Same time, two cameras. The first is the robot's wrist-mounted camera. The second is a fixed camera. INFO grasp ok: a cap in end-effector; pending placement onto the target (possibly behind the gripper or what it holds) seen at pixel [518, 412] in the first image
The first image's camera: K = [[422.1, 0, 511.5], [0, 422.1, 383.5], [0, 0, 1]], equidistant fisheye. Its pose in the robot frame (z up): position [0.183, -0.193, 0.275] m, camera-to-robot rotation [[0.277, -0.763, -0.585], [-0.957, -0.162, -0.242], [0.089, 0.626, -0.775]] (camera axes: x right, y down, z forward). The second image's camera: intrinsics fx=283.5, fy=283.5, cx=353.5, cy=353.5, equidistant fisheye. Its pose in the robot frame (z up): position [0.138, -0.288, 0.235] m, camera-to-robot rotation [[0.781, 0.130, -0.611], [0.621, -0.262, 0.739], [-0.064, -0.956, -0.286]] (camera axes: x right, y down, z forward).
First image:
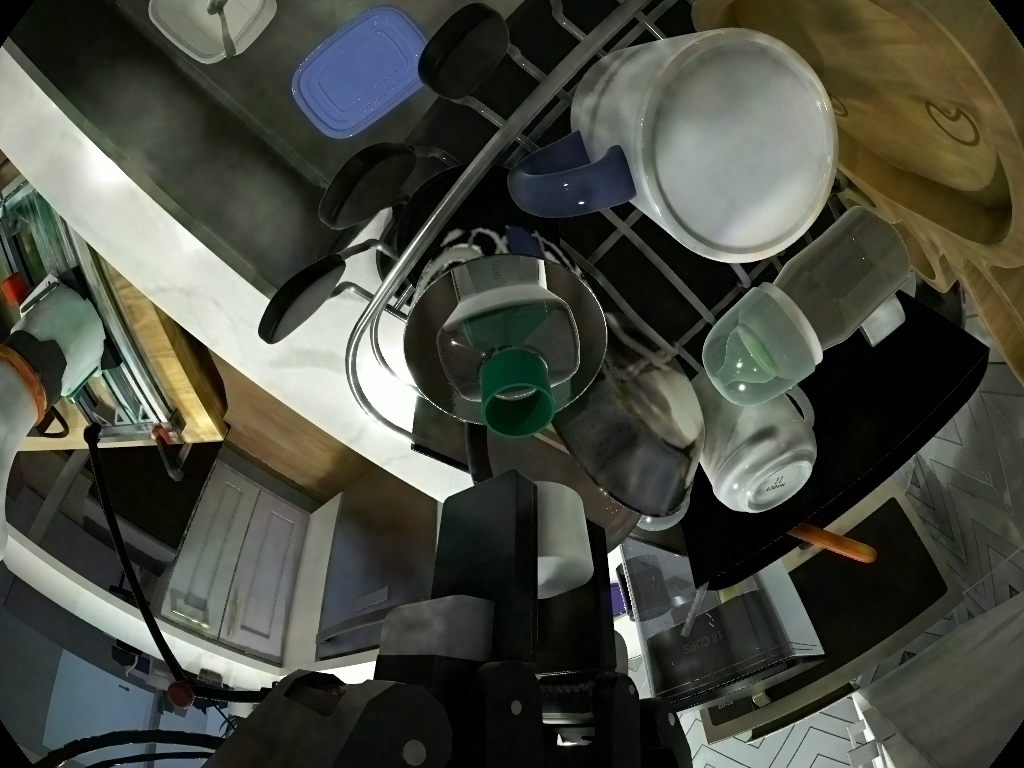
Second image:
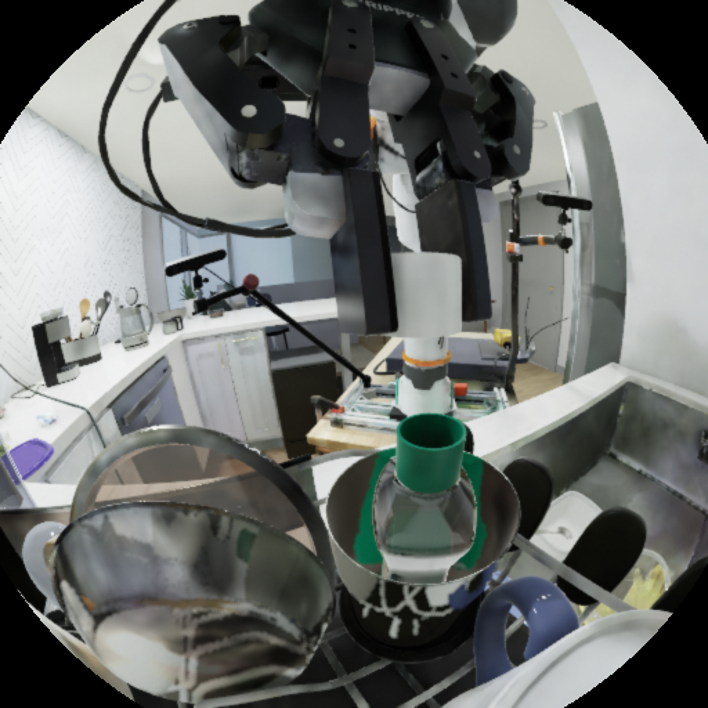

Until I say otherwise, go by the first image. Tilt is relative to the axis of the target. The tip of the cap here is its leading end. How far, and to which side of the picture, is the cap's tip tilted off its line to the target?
3° to the right

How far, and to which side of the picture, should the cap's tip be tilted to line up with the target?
3° to the left

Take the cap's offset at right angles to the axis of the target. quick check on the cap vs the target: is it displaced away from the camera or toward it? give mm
away from the camera, 5.1 mm

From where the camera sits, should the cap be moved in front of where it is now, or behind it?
in front

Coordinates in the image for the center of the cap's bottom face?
(533, 510)

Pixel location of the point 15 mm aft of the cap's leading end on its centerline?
(538, 567)

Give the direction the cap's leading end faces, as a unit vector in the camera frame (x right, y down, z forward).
[-0.04, -0.63, 0.78]

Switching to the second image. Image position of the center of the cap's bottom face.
(415, 329)

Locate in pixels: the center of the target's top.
(431, 429)

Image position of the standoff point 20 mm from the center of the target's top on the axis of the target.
(434, 363)

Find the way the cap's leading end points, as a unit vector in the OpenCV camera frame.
[0.04, 0.97, 0.25]

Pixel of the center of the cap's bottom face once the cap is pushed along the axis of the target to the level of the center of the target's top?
(414, 428)

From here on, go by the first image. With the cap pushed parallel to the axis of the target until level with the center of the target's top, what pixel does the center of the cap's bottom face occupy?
(520, 425)

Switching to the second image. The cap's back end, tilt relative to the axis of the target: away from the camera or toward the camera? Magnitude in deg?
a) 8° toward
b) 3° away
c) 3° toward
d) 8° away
b
